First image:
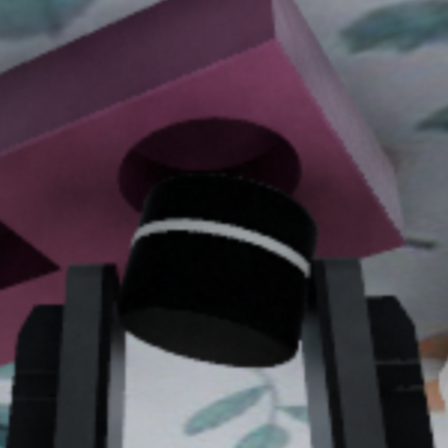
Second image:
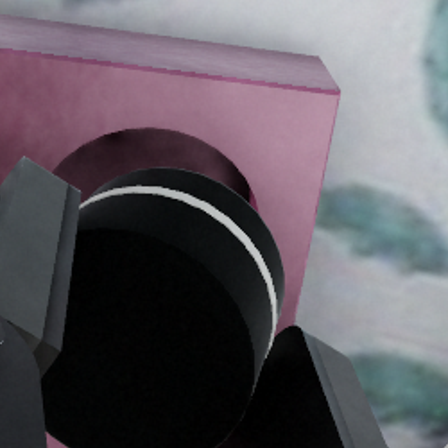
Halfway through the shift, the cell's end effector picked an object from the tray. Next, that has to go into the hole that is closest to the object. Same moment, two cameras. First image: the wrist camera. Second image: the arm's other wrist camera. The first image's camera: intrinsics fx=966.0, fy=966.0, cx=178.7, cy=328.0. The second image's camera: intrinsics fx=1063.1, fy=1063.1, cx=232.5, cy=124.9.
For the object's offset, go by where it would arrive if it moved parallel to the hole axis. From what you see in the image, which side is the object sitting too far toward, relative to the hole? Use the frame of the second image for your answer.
The right
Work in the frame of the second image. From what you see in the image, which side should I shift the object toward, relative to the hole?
The left
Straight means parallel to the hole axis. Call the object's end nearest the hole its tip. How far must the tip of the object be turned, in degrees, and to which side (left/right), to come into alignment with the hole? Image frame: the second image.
19 degrees, left
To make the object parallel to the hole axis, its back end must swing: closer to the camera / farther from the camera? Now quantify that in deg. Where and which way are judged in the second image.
Farther, 1°
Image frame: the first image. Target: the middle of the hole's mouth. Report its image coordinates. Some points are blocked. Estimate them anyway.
x=209, y=178
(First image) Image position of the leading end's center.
x=233, y=210
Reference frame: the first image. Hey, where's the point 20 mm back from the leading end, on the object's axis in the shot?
x=205, y=333
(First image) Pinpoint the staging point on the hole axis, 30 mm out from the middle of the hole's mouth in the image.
x=220, y=347
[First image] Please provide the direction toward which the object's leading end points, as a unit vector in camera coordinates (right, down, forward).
[0.22, -0.93, 0.28]
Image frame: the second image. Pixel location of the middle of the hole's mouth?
x=146, y=236
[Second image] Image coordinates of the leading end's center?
x=177, y=267
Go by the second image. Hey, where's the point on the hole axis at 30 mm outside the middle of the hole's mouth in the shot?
x=151, y=366
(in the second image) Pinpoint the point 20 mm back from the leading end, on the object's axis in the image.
x=121, y=354
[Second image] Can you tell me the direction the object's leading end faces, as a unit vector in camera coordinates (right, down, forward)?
[0.23, -0.32, 0.92]
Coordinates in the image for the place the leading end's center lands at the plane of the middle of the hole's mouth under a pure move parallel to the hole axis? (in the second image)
x=174, y=241
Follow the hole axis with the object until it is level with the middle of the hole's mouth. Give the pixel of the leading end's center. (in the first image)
x=230, y=171
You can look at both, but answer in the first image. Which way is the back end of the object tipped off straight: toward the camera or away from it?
The back end is tipped away from the camera.
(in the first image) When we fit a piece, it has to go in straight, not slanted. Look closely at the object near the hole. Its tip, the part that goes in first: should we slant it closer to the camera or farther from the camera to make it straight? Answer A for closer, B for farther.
B
